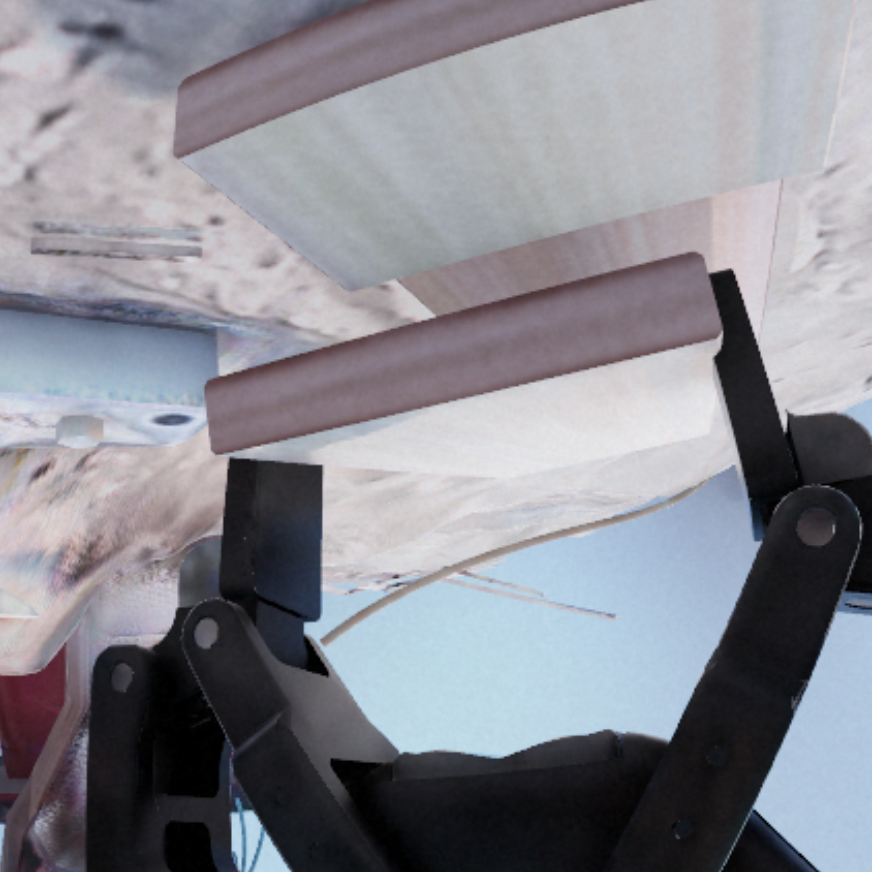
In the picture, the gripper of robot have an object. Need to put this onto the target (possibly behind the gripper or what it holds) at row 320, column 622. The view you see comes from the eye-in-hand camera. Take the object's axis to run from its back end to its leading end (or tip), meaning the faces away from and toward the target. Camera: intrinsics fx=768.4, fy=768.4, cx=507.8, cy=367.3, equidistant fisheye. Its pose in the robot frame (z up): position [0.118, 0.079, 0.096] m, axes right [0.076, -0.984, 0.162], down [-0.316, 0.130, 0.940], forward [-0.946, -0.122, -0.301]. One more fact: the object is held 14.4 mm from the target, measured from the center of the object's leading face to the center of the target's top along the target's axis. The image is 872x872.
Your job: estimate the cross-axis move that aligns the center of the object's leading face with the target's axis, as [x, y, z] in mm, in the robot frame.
[7.7, -19.5, 0.0]
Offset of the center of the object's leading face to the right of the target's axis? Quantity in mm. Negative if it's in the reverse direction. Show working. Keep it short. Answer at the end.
Leading end at (552, 395), target at (622, 320)
Gap along the axis ≈ 14.4 mm
Pushed straight on, it lands at (542, 341)
Its miss has a component of 83.0 px left
Scale that way ≈ 4.0 px/mm
Offset = 83.0 / 4.0 = 20.8 mm
So: -20.8
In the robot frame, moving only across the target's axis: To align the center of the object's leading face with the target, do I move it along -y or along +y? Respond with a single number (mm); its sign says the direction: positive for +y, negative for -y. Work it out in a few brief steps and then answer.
Move right ≈ 20.8 mm, along [0.24, -0.97, 0.00]
Move to the far side ≈ -3.0 mm, along [-0.97, -0.24, 0.00]
y: 20.8 × -0.97 + -3.0 × -0.24 = -19.5 mm
So: -19.5
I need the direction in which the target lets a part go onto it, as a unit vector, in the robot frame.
[0.00, 0.00, -1.00]
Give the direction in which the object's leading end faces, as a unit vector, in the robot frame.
[0.10, 0.03, -0.99]
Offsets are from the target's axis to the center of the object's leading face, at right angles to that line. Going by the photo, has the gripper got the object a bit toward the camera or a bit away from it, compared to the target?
A bit away from the camera, 3.0 mm.
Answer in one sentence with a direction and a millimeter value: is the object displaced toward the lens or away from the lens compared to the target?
It is displaced 3.0 mm away from the lens.
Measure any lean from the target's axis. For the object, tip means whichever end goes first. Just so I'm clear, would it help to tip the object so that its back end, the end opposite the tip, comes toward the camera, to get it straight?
Yes
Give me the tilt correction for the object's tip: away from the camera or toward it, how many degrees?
Away from the camera, 6°
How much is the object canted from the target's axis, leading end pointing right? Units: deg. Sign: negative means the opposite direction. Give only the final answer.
-1
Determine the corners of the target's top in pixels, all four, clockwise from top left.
(316, 214), (798, 81), (756, 371), (548, 420)
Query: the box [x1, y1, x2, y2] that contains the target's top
[316, 81, 798, 420]
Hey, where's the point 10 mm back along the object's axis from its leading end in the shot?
(560, 434)
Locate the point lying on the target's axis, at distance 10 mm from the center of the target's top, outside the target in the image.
(631, 358)
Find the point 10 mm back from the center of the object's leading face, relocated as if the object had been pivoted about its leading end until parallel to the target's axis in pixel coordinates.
(559, 434)
